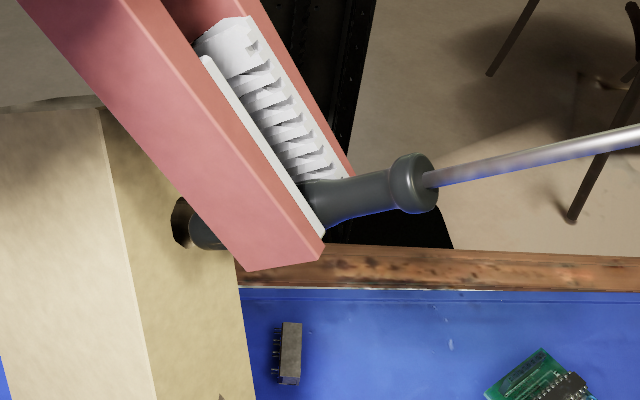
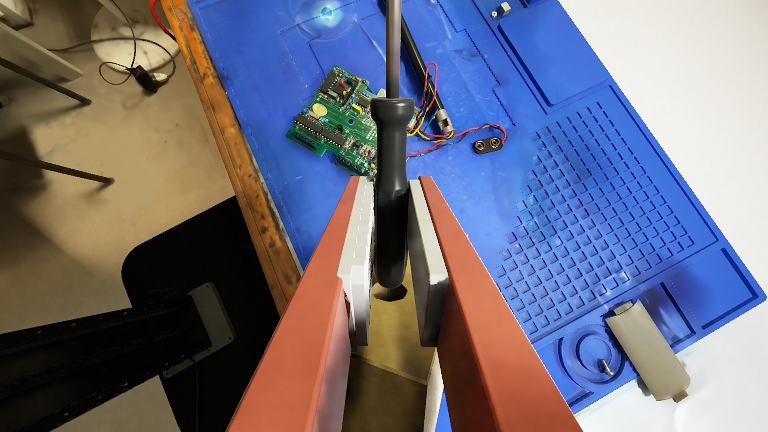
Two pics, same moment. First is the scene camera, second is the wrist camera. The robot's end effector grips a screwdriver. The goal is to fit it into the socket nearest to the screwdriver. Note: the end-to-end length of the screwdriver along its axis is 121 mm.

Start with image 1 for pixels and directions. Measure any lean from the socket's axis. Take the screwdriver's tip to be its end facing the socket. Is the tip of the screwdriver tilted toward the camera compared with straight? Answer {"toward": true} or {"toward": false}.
{"toward": false}
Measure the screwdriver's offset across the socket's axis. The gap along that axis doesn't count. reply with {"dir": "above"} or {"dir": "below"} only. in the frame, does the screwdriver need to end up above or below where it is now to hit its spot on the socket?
{"dir": "above"}
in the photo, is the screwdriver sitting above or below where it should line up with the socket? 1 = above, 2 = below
2
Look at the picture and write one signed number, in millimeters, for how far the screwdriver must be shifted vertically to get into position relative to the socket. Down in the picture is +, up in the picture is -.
-2.1 mm
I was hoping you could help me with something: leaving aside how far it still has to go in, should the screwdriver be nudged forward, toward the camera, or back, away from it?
forward
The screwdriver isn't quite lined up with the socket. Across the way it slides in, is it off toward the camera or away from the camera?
away
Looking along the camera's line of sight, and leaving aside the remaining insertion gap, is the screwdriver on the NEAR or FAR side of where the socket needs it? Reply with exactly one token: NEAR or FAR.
FAR
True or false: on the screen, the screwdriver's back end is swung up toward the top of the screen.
True
